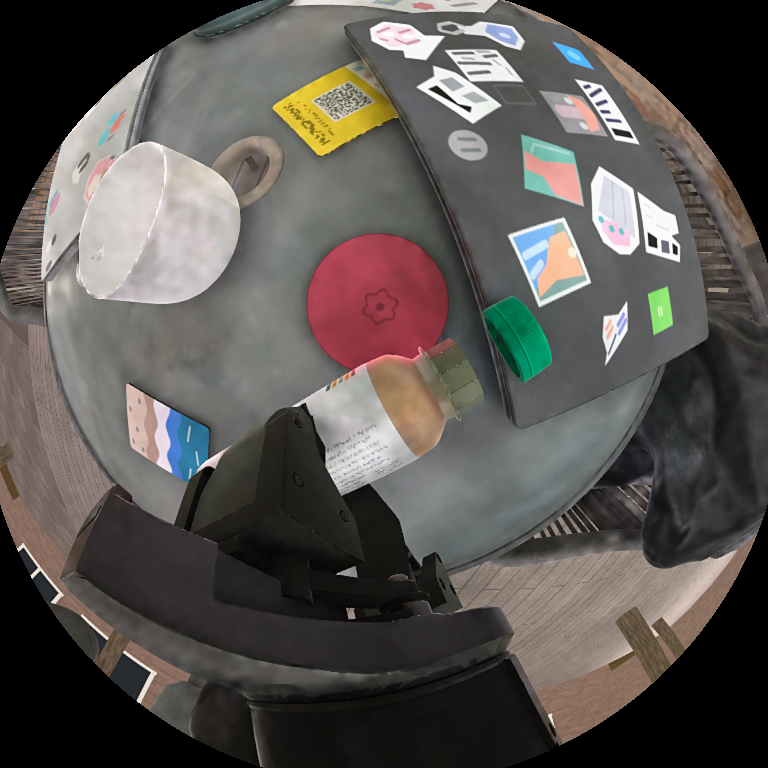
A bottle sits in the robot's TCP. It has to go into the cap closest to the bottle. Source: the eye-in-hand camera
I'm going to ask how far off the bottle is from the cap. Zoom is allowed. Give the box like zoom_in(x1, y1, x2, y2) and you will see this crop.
zoom_in(370, 290, 700, 620)
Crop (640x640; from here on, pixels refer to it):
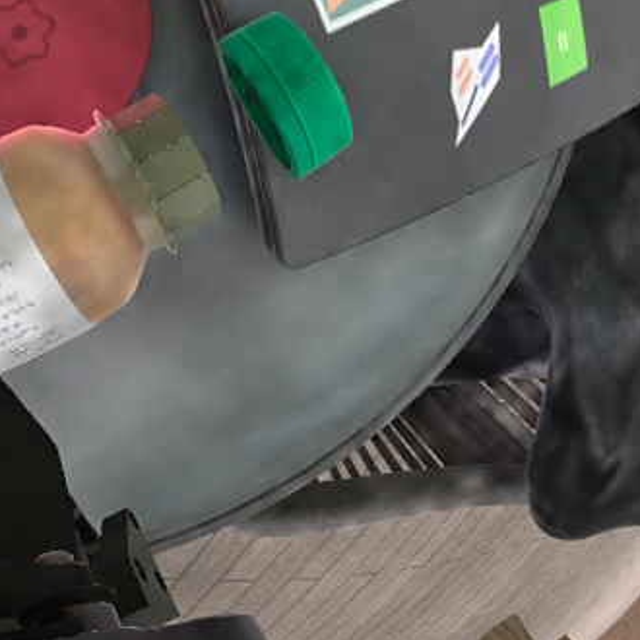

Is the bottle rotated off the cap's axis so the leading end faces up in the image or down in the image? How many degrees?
0°

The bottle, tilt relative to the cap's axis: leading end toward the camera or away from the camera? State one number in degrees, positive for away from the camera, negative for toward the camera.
+10

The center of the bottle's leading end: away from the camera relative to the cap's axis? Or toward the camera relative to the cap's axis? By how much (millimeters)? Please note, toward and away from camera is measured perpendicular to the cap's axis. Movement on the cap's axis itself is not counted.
Unclear from this view: somewhere between 6.0 mm toward and 9.0 mm away. I'd look again from closer, or from another side.

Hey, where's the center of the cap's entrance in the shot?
(256, 111)

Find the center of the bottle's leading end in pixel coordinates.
(185, 153)

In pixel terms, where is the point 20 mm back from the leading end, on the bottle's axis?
(116, 193)

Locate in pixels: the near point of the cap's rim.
(265, 105)

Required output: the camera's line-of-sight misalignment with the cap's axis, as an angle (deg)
82°

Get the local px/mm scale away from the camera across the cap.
0.5

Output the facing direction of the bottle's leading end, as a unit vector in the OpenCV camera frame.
[0.86, -0.49, -0.12]

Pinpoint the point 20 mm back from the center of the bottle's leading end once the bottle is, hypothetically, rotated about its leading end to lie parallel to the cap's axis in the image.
(117, 193)

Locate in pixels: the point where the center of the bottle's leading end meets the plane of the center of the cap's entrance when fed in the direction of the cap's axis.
(258, 110)

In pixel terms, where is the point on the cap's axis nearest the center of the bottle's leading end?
(185, 153)
